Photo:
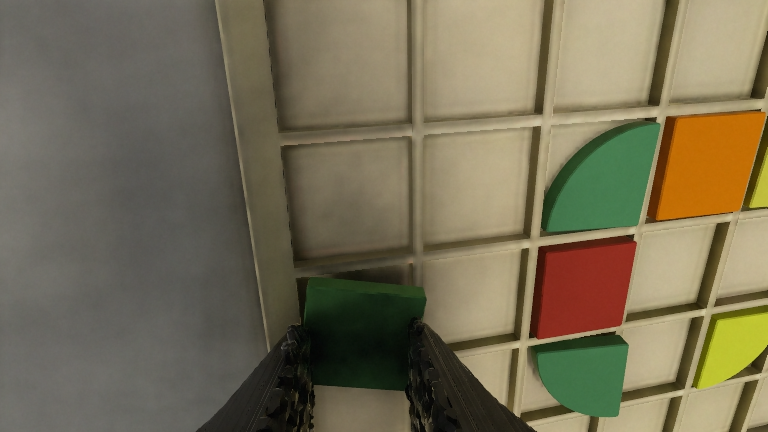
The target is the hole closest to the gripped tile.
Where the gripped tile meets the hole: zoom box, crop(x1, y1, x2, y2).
crop(270, 182, 520, 432)
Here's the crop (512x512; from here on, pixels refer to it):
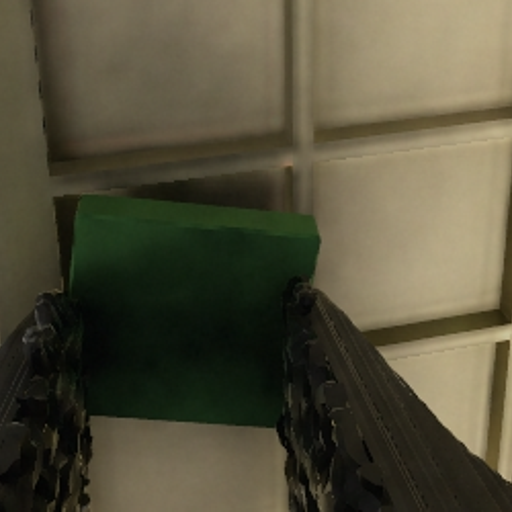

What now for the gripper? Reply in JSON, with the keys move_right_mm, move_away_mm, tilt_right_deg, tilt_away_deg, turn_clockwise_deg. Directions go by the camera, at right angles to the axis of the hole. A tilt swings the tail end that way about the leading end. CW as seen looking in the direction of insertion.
{"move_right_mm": 0.0, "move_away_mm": -0.3, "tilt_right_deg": 8, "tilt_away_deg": 1, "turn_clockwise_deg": -10}

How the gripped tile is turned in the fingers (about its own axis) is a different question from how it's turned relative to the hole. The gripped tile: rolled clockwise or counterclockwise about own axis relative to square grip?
clockwise
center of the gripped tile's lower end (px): (185, 302)
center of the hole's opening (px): (181, 284)
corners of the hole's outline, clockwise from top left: (48, 194), (293, 164), (295, 363), (73, 399)
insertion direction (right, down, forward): [-0.20, -0.33, 0.92]
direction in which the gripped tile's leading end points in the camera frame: [-0.06, -0.34, 0.94]
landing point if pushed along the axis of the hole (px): (181, 287)
